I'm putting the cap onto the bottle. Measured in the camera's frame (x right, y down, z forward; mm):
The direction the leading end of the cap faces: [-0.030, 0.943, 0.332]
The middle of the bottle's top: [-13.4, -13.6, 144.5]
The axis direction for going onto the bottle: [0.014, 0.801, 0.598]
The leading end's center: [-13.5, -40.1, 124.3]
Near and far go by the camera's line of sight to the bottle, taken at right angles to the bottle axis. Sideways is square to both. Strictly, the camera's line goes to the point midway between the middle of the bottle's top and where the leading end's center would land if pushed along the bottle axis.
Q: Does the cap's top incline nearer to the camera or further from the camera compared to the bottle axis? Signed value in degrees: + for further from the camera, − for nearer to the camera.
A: 17

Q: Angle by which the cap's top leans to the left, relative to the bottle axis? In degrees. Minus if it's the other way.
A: -4

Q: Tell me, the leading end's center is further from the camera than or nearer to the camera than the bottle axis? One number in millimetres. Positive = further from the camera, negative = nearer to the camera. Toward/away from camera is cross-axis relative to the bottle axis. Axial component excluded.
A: -0.3

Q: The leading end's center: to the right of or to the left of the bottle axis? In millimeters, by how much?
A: Right, 0.3 mm
